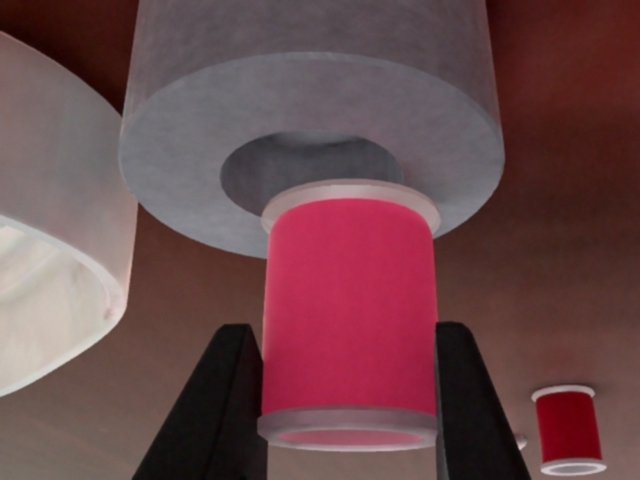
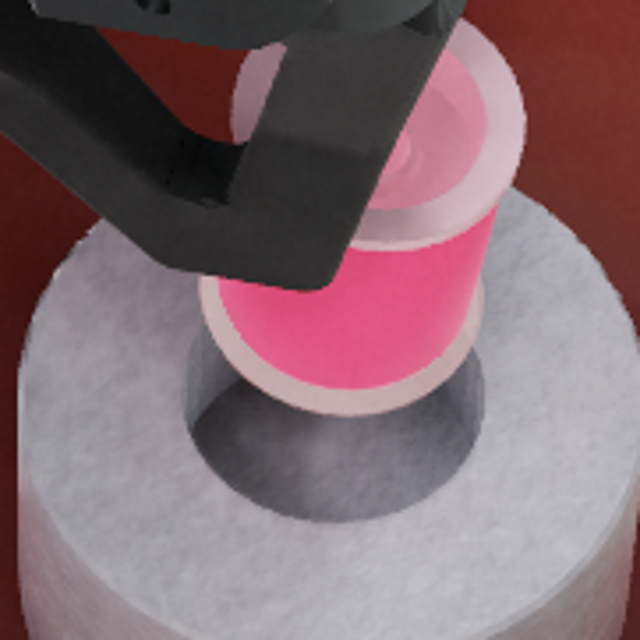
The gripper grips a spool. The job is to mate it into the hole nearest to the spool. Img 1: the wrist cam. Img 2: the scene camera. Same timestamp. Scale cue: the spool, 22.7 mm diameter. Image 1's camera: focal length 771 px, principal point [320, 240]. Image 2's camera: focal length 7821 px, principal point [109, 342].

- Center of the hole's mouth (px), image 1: [311, 182]
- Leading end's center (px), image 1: [350, 217]
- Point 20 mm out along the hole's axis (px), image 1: [310, 323]
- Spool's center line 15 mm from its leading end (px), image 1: [350, 331]
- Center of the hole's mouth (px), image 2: [333, 393]
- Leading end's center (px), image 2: [340, 294]
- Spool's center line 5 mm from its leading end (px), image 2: [347, 263]
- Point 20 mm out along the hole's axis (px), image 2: [340, 255]
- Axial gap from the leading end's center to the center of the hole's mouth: 0.006 m
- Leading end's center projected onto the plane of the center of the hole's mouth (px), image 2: [338, 337]
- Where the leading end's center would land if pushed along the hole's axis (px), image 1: [349, 175]

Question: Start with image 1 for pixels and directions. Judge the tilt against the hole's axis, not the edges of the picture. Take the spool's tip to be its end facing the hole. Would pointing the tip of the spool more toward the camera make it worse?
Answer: Yes

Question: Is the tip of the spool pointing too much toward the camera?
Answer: Yes

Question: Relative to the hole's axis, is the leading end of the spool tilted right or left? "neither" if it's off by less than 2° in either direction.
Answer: neither

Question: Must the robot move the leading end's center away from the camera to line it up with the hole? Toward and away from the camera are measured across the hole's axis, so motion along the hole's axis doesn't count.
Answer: Yes

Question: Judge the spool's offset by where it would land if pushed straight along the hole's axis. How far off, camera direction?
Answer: 2 mm too close to the camera.

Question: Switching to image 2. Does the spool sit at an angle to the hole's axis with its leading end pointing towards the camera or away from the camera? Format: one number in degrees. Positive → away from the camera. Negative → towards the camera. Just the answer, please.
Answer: +3
